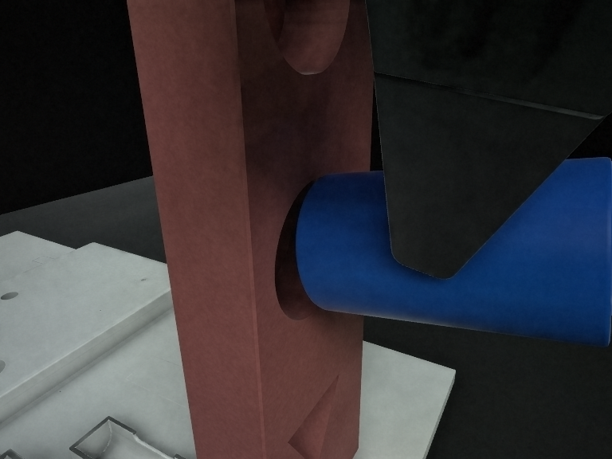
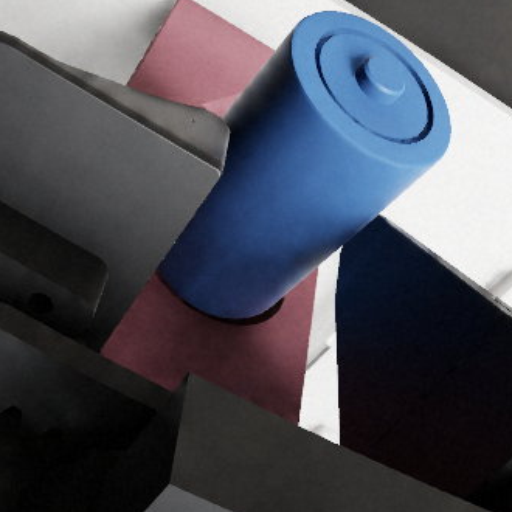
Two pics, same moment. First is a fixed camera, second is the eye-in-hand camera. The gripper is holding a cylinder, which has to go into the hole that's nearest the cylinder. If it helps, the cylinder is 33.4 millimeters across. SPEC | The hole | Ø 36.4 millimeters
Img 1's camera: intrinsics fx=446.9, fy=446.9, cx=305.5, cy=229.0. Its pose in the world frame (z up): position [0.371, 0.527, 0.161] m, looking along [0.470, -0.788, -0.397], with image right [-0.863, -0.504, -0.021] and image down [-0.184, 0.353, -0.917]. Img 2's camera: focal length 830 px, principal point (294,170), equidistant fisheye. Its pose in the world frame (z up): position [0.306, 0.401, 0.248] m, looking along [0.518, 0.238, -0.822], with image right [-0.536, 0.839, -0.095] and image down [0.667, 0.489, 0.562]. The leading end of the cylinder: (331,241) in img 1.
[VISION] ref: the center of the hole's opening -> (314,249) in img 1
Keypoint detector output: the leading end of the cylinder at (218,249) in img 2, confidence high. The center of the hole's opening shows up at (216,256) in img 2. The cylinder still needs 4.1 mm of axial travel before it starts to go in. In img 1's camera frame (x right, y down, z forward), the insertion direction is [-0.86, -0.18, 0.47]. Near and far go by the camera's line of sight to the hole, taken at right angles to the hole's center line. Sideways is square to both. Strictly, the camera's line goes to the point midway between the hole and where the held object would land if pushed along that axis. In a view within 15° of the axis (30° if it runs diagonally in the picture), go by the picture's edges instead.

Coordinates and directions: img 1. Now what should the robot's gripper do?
Swing the cylinder's rear end 9° toward the bottom of the picture and 6° away from the viewer, pivoting on its leading end. Shift the cylinder 0.0028 m toward the bottom of the picture. Then guide it straight in.
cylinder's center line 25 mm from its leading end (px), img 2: (277,186)
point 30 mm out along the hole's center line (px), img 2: (289,163)
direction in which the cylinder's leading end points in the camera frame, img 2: [-0.52, 0.54, 0.66]
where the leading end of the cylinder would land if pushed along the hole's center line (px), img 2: (209,260)
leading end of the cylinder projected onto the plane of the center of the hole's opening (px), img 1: (317,238)

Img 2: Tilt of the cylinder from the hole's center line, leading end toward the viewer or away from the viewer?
away

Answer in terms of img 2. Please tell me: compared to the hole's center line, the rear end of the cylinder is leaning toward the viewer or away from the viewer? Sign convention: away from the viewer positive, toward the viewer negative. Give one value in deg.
-10
